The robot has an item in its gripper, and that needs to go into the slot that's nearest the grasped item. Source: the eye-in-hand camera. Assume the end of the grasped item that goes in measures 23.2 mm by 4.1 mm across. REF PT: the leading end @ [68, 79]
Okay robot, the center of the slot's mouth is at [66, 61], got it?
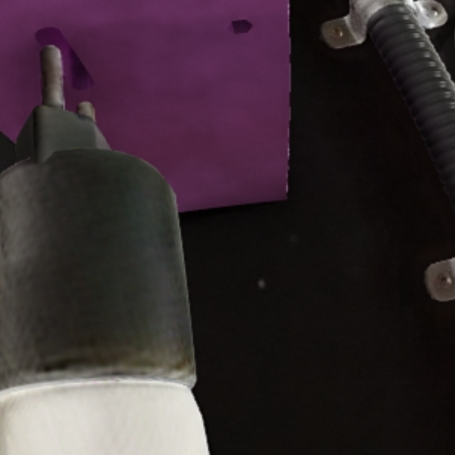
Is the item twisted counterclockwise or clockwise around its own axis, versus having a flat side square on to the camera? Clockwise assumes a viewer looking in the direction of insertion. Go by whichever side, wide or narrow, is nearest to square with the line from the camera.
counterclockwise
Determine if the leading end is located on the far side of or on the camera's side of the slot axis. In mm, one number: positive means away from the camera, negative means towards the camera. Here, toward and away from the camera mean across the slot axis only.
2.8
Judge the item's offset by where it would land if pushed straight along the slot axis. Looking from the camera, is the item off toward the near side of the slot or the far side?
Far side
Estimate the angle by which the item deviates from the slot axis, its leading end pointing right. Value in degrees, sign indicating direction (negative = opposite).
0
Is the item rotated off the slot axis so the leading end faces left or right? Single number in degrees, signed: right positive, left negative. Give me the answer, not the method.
0
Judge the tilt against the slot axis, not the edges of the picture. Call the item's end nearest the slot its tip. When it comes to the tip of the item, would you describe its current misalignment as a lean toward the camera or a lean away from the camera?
Away
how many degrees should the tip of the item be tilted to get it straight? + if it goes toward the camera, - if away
+8°
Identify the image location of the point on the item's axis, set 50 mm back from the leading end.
[86, 318]
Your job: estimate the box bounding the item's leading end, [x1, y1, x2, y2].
[40, 43, 92, 111]
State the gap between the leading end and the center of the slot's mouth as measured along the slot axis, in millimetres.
2.7 mm
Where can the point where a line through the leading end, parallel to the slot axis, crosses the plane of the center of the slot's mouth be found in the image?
[67, 68]
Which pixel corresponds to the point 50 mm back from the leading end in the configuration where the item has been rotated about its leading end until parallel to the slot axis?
[89, 327]
